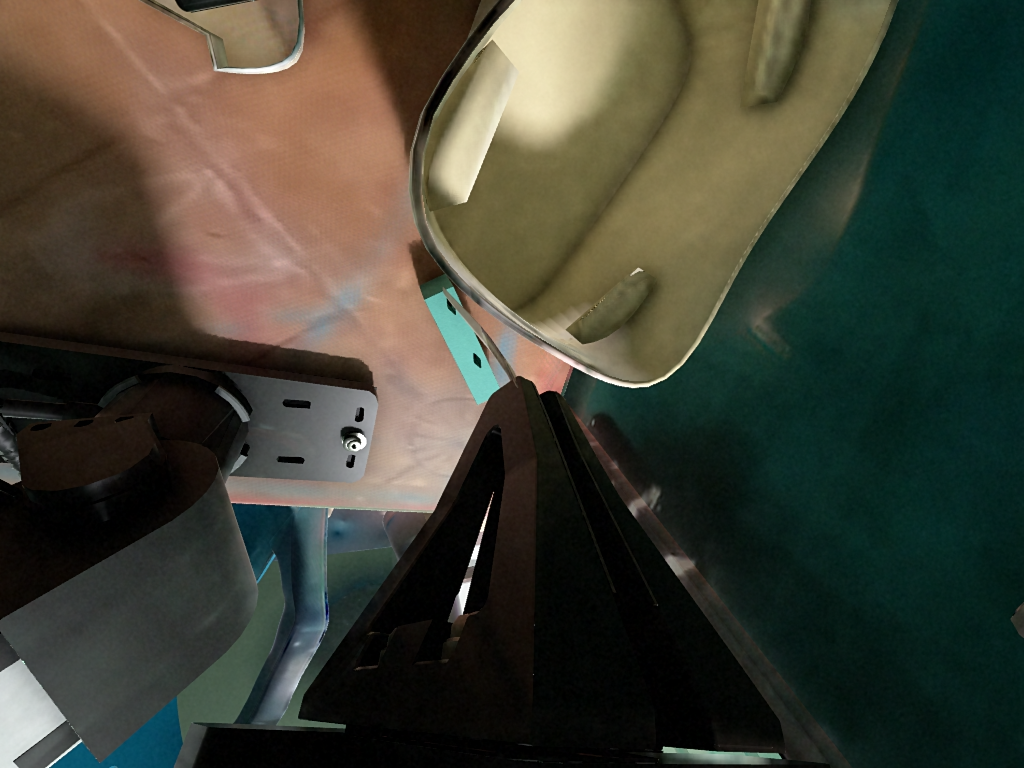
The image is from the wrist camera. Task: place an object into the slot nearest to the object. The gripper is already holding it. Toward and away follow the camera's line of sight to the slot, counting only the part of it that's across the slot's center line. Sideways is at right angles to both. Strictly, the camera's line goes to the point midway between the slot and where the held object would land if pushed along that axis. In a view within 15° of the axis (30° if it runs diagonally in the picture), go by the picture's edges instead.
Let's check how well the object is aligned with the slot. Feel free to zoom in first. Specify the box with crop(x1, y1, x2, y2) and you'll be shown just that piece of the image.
crop(390, 240, 490, 340)
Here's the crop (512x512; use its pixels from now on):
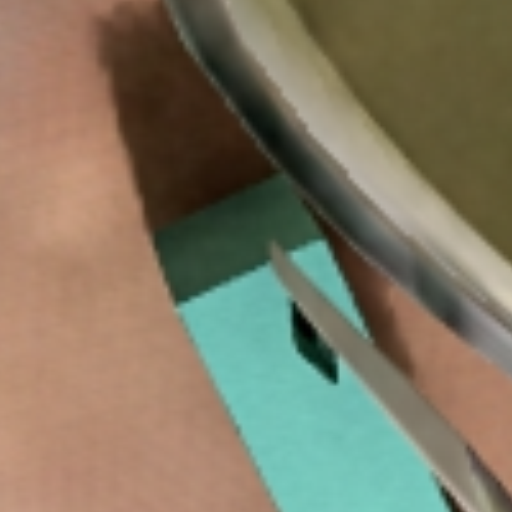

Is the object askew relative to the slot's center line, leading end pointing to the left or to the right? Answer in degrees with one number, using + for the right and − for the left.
-2

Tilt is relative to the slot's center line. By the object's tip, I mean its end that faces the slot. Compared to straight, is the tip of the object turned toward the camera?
No

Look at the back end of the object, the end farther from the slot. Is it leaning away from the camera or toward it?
Toward it

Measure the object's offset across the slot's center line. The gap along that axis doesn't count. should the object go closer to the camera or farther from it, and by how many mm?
farther from the camera, 9.7 mm

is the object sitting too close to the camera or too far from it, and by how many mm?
too close to the camera, 9.7 mm

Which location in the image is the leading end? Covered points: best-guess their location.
[281, 268]

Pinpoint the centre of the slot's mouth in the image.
[313, 338]

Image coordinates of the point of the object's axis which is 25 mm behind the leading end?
[319, 317]

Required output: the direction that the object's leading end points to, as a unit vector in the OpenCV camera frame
[-0.28, -0.37, 0.89]

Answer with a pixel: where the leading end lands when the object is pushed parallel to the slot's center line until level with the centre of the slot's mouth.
[276, 257]
